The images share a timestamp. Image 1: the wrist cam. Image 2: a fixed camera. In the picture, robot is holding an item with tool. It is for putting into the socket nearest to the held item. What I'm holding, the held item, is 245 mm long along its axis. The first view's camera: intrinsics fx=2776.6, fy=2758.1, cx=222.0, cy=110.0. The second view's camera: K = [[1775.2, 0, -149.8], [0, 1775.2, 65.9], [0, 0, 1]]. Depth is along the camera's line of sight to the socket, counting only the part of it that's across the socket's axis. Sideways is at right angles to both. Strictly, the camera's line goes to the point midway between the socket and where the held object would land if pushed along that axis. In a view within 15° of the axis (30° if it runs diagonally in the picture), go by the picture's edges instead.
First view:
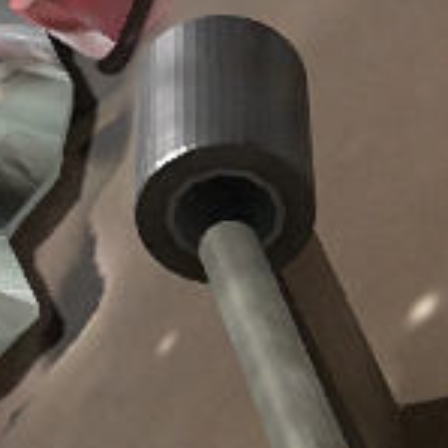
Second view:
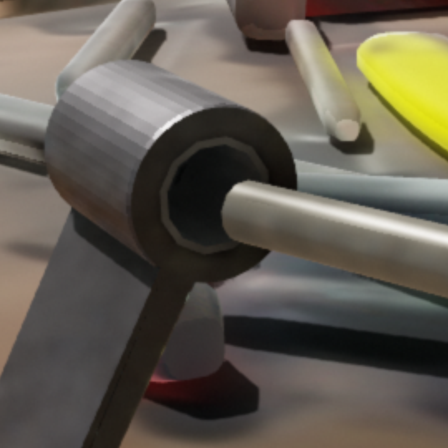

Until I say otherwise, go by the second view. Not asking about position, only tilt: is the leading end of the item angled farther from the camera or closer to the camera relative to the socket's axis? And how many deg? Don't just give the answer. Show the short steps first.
Leading end at (244,211)
20 mm back along its center line: (437,259)
If it were straight, that would be at (375,287)
The difference has a component of 45.7 px farther from the camera
At about 11.54 px/mm, that's 45.7 / 11.54 = 4.0 mm
Its rear end leans asin(4.0 / 20) = 12° that way, so its leading end points closer to the camera
Answer: closer, 12 deg
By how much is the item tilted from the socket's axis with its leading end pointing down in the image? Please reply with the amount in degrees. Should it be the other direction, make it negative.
12
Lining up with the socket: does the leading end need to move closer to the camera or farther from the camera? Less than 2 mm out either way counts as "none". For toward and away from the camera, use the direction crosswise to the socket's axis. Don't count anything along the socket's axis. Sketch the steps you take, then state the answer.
The second view: leading end at (244,211), socket at (215,195)
The first view: leading end at (229,248), socket at (225,215)
Let g be the gap along the axis, d the offset away from the second view's camera, and s the offset downward in the second view
s ≈ -0.1 mm
In the second view it looks 2.7 mm out along the axis: 0.52 g + 0.86 d = 2.7
In the first view it looks 2.8 mm out along the axis: 0.61 g - 0.17 d + 0.77 s = 2.8
Solving: g = 4.8 mm, d = 0.2 mm
Answer: none
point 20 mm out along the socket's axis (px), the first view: (229,367)
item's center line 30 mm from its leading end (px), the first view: (293,408)
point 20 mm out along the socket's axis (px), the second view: (337,267)
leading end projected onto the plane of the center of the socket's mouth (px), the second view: (218,195)
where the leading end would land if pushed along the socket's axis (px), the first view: (228,214)
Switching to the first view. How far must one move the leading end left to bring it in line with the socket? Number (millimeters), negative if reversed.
0.2
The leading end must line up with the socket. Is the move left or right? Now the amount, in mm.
left, 0.2 mm
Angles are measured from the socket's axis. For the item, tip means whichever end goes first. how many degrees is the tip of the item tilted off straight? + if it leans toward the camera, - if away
-14°
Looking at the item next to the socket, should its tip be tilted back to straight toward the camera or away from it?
Its tip should be tilted back toward the camera.
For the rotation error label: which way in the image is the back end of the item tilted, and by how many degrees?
Right, 9°
